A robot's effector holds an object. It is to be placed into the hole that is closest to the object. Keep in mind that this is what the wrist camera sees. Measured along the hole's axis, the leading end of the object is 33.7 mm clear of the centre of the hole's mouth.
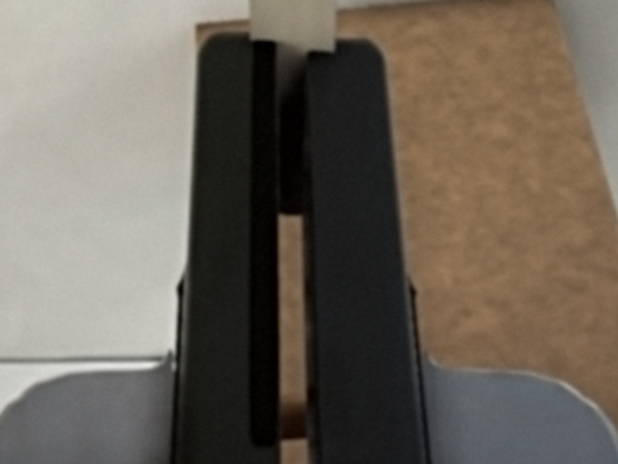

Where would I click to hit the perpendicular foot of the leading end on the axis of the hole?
(283, 248)

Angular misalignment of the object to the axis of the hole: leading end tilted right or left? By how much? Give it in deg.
Left, 5 degrees

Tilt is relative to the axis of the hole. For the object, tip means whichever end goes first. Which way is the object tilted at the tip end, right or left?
Left

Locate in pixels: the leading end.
(289, 211)

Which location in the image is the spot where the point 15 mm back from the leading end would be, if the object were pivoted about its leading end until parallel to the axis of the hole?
(277, 103)

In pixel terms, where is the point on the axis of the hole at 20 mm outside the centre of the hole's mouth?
(293, 325)

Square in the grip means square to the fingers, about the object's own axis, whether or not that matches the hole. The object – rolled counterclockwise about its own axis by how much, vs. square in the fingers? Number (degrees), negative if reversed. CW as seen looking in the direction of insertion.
-6

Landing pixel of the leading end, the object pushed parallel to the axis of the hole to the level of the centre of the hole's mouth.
(309, 383)

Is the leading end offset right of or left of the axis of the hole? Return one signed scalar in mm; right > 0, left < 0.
+1.0

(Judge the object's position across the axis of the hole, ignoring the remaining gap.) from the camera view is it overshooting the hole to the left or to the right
to the right

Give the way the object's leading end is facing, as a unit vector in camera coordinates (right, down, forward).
[0.03, 0.66, 0.75]

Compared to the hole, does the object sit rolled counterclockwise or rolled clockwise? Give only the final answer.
Clockwise

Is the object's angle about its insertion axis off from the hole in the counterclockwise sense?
No.

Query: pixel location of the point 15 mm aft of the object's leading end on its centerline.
(292, 95)

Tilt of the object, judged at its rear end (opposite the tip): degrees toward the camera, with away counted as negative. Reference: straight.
-3°

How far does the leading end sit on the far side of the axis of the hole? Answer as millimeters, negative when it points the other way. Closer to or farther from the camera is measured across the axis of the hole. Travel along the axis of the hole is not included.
+4.0

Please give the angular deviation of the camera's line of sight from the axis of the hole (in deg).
26 degrees

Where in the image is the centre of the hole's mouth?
(305, 415)

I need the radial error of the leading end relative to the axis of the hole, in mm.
4.1 mm
